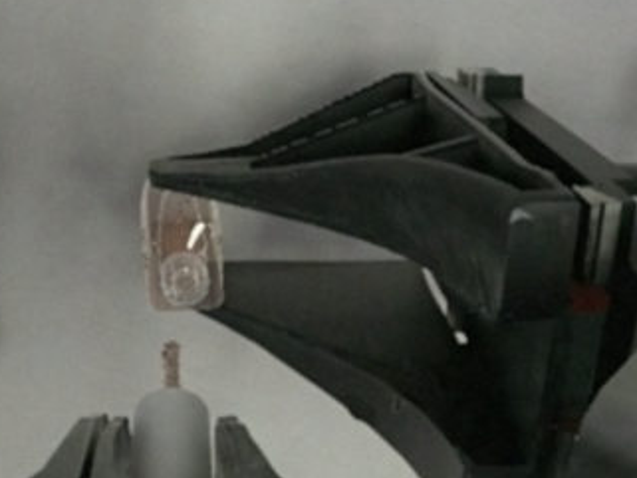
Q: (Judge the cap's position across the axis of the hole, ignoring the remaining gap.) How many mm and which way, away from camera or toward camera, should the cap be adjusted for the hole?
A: 4 mm toward the camera.
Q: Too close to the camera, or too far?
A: Too far.
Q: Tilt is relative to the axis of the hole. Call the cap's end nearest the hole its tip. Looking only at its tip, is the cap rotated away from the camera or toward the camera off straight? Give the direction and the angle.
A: Toward the camera, 3.5°
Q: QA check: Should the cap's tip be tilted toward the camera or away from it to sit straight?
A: The tip should be tilted 3.5° away from the camera.
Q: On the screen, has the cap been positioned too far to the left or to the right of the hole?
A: It has been positioned too far to the left.
